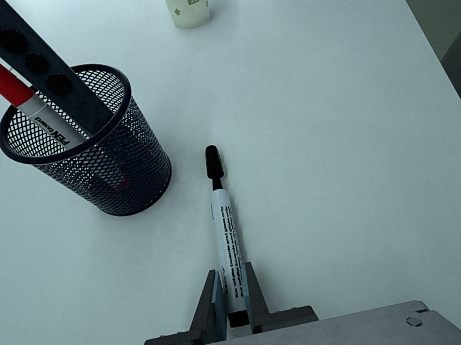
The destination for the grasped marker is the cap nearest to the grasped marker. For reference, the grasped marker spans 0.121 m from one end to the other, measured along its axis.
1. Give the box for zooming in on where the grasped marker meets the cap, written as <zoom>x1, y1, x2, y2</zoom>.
<zoom>170, 120, 270, 220</zoom>
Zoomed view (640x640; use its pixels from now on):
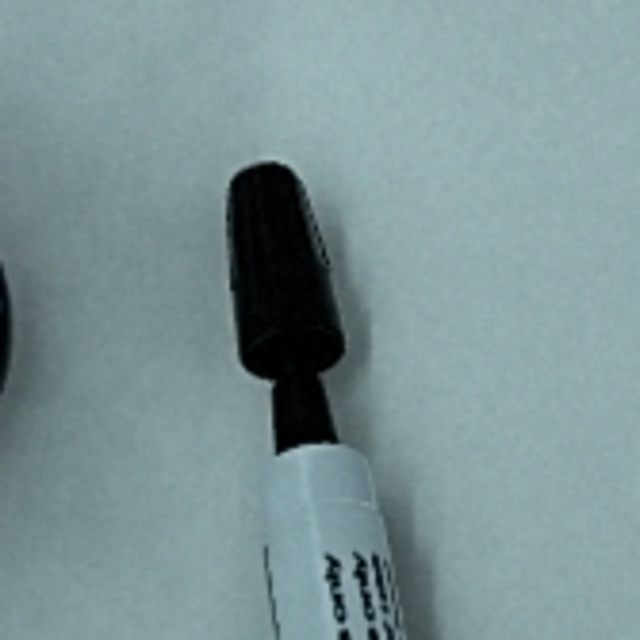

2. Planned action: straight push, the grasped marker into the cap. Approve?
Yes. It's lined up and straight, so push it straight in.

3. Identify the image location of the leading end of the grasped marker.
(291, 354)

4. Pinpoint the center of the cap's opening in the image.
(294, 354)

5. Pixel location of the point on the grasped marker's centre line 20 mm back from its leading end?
(312, 473)

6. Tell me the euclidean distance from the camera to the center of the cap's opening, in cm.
23.3 cm

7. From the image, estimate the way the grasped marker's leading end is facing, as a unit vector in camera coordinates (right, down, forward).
[-0.17, -0.82, 0.55]

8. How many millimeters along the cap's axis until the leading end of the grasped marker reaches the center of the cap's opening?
0.9 mm

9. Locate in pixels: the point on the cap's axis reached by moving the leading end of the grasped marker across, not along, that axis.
(295, 359)

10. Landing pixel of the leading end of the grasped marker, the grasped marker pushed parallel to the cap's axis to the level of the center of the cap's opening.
(290, 348)

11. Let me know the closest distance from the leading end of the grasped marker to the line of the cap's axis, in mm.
1.7

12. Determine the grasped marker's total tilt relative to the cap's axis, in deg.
1.6
